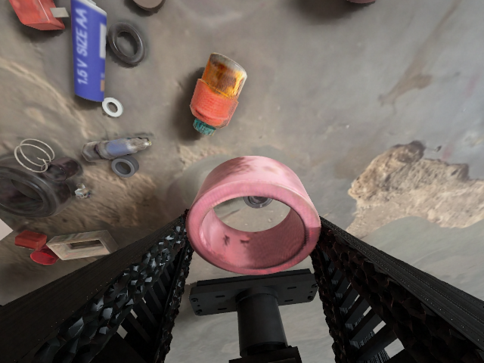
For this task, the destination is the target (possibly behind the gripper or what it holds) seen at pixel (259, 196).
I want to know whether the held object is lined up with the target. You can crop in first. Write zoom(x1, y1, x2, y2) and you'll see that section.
zoom(160, 90, 340, 270)
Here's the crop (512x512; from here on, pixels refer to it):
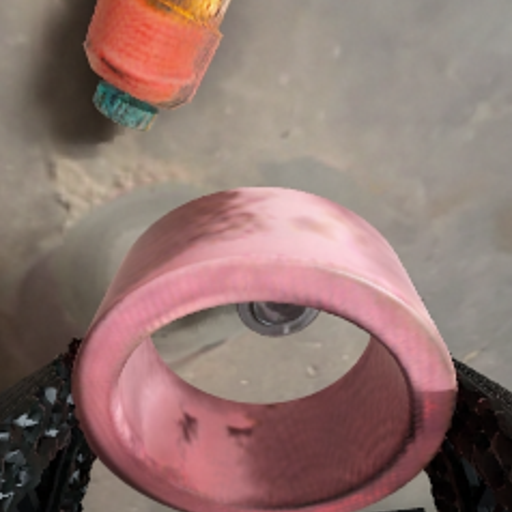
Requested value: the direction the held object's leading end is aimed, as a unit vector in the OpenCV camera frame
[0.04, -0.51, 0.86]
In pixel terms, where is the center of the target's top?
(281, 303)
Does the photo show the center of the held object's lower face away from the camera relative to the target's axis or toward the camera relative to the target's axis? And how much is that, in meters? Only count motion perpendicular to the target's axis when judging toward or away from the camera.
Toward, 0.0167 m
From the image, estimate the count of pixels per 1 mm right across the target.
3.2
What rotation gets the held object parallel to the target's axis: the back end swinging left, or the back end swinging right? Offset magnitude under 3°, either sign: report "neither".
Right
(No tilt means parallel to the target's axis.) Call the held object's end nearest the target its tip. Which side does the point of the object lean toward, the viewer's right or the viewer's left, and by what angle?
The viewer's right, 8°
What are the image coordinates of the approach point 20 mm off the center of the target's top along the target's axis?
(294, 345)
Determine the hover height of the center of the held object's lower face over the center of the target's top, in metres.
0.0275 m
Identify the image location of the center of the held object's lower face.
(258, 323)
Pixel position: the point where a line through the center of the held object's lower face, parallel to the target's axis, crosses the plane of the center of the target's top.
(244, 265)
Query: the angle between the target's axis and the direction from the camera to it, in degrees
37°
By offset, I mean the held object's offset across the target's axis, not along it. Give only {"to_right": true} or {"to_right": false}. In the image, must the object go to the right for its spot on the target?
{"to_right": true}
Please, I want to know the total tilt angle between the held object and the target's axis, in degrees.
8°
